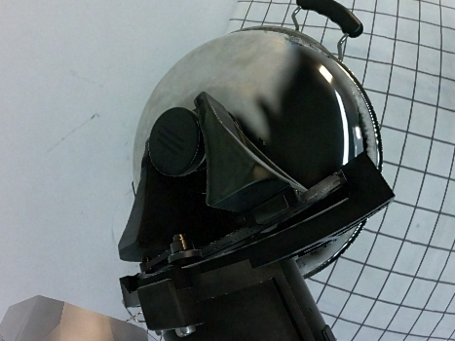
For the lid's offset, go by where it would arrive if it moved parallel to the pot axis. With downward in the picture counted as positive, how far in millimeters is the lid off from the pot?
+29.4 mm
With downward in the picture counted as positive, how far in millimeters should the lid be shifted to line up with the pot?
-29.4 mm
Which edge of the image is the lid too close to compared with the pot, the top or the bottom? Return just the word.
bottom
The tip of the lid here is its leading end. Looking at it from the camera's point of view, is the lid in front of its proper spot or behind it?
front
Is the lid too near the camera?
Yes
